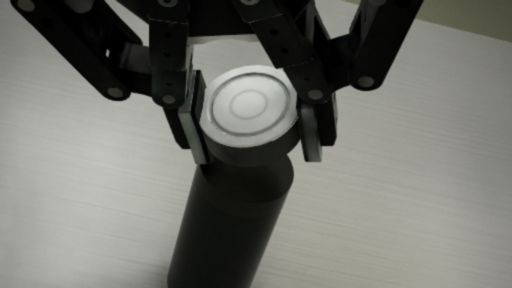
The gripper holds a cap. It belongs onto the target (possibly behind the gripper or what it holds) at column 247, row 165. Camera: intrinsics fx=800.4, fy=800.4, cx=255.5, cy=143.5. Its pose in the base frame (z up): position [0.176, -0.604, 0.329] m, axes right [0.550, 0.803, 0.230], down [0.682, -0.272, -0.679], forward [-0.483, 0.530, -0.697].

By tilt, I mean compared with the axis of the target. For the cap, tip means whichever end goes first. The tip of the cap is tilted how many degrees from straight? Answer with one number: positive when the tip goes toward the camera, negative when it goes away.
-11°
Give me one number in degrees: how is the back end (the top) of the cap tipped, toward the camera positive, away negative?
+11°
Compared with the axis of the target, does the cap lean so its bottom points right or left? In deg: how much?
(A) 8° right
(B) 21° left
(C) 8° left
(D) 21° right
D
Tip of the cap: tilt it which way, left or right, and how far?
21° to the left
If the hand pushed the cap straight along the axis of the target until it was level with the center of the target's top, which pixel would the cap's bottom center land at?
(240, 165)
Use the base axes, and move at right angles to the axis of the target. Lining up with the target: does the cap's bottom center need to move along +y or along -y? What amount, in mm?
2.6 mm +y
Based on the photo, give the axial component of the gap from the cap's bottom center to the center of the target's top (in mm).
24.1
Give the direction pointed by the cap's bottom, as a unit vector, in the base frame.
[0.13, 0.38, -0.92]
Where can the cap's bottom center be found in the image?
(254, 125)
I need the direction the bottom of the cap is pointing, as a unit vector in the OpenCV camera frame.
[0.16, 0.61, 0.77]
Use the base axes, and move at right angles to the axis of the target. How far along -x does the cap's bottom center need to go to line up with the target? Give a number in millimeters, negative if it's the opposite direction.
-0.8
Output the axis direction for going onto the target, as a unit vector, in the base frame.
[0.00, 0.00, -1.00]
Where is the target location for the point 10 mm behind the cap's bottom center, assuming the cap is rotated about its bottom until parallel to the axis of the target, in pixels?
(260, 107)
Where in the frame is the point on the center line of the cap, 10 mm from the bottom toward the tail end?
(249, 109)
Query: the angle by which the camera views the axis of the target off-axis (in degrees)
44
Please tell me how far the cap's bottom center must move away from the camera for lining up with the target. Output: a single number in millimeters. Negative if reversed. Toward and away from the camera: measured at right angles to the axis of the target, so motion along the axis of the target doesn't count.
1.4
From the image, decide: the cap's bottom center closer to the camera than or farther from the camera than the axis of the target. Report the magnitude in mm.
1.4 mm closer
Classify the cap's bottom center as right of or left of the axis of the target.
left
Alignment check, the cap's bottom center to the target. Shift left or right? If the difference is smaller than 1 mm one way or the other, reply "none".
right
